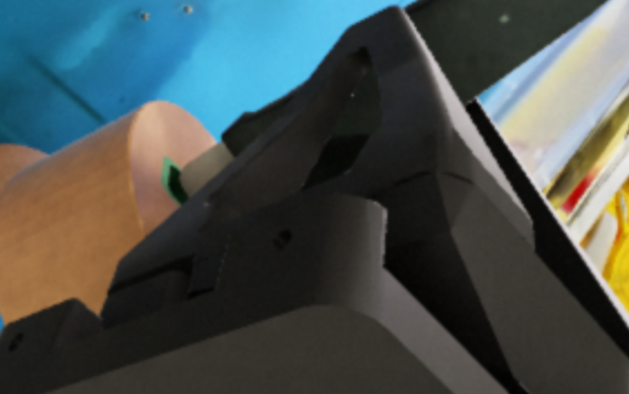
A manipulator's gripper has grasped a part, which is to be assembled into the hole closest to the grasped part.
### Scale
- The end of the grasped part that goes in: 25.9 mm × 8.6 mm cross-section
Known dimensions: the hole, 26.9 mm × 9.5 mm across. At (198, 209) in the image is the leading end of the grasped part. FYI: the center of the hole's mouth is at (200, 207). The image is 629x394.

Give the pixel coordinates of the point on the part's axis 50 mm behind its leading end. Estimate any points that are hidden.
(367, 99)
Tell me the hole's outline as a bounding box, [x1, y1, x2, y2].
[167, 160, 229, 253]
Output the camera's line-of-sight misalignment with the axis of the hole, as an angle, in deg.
64 deg
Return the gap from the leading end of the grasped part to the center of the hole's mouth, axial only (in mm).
3.1 mm
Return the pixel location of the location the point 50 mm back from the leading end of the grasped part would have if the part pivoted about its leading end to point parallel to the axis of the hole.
(378, 120)
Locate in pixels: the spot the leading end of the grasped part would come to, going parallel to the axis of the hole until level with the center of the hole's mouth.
(187, 214)
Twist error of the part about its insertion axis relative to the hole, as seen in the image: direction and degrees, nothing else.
clockwise 22°
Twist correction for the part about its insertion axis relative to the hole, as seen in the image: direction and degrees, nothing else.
counterclockwise 22°
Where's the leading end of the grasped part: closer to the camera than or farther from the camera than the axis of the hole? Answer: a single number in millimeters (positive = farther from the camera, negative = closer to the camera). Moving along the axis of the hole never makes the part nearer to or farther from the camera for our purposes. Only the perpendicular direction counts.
-7.7
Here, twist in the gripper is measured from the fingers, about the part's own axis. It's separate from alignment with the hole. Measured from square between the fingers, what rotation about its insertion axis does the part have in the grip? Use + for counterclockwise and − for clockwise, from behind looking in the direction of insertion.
-16°
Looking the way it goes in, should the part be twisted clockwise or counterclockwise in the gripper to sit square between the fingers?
It should be twisted counterclockwise in the gripper.
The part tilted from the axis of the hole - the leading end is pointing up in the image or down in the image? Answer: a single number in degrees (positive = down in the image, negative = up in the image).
6
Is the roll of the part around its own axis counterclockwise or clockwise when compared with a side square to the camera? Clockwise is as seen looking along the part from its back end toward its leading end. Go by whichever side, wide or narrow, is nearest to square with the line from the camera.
Counterclockwise
